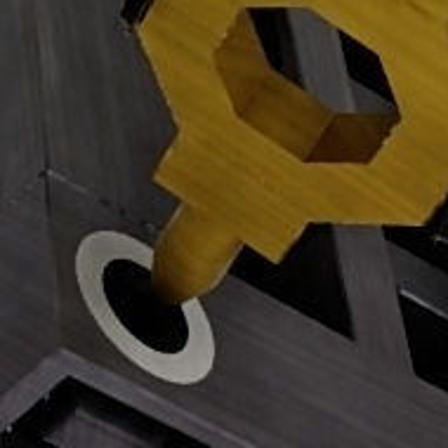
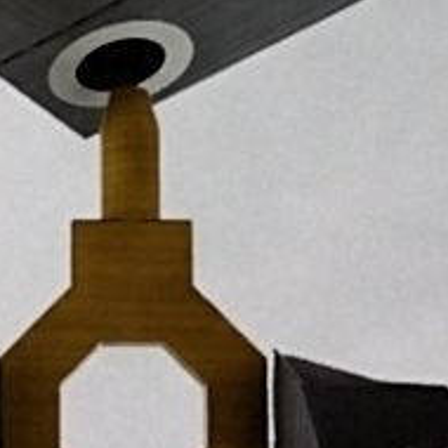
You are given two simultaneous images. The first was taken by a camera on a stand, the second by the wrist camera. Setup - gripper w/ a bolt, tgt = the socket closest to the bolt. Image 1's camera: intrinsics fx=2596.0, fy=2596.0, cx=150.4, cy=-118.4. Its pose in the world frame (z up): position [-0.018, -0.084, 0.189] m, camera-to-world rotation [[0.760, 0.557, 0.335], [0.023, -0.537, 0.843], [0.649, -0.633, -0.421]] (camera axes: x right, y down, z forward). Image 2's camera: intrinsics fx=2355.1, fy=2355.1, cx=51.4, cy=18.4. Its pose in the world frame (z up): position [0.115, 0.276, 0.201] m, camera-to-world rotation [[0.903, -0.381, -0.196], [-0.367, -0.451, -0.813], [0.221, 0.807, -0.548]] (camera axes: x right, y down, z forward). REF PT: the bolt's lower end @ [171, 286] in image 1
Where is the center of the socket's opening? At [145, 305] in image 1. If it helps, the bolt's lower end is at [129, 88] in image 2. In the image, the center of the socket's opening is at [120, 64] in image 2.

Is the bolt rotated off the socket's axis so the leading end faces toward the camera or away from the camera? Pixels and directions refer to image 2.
Toward

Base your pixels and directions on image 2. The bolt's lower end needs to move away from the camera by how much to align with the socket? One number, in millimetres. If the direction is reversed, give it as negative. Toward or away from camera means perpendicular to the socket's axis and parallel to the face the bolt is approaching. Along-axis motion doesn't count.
0.1

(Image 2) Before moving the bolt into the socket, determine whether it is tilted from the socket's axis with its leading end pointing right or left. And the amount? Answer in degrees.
Right, 15.4°

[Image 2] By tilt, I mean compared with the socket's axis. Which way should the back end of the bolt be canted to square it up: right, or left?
It should be canted right.
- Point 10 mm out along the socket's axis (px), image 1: [225, 236]
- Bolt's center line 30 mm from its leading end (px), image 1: [309, 80]
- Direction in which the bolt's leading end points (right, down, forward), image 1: [-0.34, 0.62, 0.71]
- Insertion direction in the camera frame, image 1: [-0.65, 0.63, 0.42]
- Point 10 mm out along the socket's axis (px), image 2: [144, 147]
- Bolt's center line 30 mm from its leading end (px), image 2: [132, 391]
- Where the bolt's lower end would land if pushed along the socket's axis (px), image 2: [122, 63]
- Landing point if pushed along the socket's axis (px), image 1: [147, 306]

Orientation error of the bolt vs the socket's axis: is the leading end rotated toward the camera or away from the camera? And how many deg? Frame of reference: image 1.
Away, 23.0°
